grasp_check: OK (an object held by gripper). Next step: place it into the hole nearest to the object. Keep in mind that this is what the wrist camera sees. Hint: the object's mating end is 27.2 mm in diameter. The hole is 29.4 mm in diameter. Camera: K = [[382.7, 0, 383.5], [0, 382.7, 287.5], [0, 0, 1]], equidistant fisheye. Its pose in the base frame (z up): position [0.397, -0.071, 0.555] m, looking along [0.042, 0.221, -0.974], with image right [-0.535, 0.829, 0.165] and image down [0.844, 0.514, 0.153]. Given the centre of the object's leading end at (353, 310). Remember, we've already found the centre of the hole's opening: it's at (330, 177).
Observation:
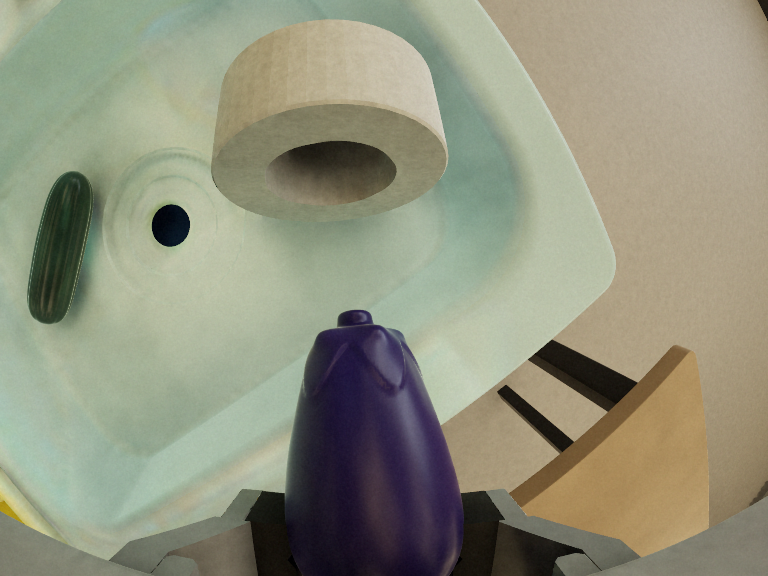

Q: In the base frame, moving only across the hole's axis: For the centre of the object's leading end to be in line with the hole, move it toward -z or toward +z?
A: +z
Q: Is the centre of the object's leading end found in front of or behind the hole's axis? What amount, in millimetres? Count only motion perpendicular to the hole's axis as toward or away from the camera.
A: Behind, 2.9 mm
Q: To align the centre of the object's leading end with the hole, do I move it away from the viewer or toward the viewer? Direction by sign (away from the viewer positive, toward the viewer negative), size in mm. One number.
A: -2.9
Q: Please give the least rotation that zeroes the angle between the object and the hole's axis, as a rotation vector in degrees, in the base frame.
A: [-2, 3, 0]
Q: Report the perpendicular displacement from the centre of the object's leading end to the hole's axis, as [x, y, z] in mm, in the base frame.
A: [1.0, -3.1, 2.5]
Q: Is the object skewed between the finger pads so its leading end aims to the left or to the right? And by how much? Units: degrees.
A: Left, 6°
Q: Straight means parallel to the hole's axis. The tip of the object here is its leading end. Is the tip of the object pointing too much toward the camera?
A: No
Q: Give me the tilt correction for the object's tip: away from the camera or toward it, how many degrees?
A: Toward the camera, 3°
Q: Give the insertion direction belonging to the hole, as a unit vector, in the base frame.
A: [-0.76, -0.54, -0.36]
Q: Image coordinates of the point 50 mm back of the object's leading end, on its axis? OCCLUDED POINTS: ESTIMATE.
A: (378, 545)
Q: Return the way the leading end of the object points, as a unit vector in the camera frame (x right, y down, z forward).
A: [-0.10, -0.96, 0.26]
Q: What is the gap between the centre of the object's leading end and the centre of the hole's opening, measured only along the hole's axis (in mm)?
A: 29.5 mm
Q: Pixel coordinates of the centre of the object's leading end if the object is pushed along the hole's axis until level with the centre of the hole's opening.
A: (343, 182)
